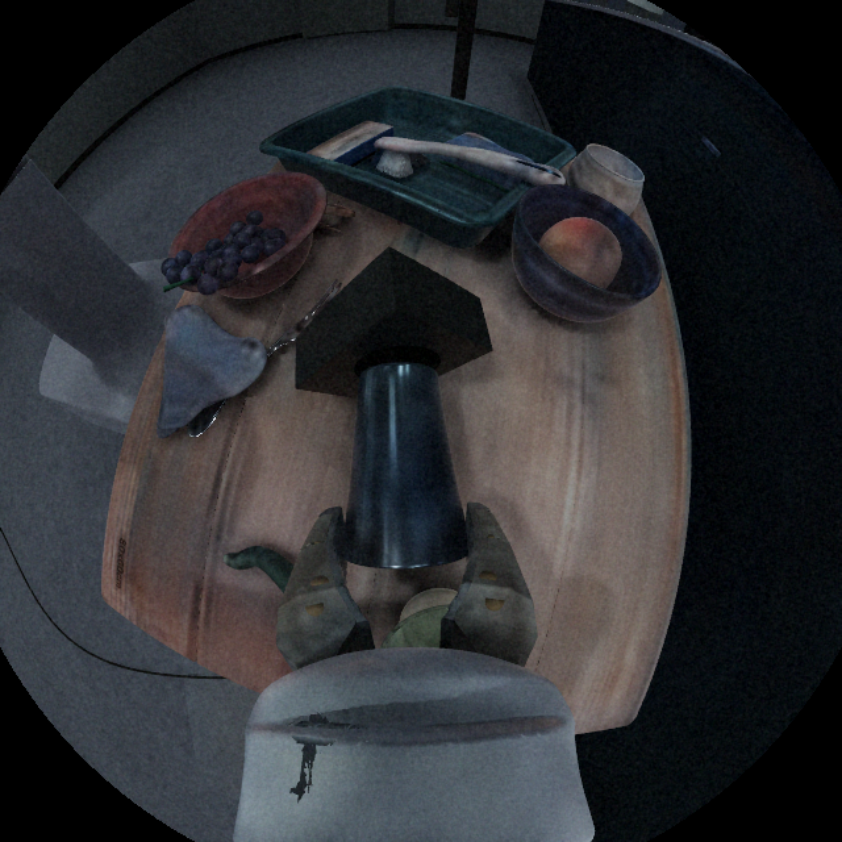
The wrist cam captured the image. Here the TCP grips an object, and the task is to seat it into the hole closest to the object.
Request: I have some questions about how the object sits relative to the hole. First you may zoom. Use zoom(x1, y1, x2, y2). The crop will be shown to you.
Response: zoom(220, 270, 550, 600)
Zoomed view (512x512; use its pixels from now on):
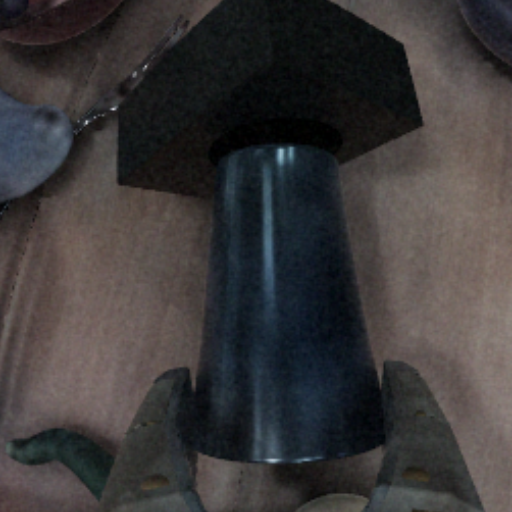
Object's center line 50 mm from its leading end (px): (281, 289)
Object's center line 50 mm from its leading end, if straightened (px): (292, 287)
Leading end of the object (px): (277, 162)
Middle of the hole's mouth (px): (275, 150)
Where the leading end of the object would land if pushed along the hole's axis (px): (276, 150)
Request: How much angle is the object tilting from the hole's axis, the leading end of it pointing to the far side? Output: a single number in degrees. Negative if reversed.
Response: -4.3
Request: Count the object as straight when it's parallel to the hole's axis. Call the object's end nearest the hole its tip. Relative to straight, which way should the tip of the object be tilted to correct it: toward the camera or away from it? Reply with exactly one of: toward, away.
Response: away
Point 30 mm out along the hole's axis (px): (284, 222)
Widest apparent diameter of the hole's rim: 135 px
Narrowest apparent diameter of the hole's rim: 56 px
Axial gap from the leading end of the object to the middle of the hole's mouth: 5.3 mm
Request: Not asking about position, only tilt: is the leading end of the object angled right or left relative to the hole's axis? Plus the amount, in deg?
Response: Right, 5.0°
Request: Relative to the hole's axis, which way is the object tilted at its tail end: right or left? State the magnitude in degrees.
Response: Left, 5.0°
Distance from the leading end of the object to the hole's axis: 0.2 mm
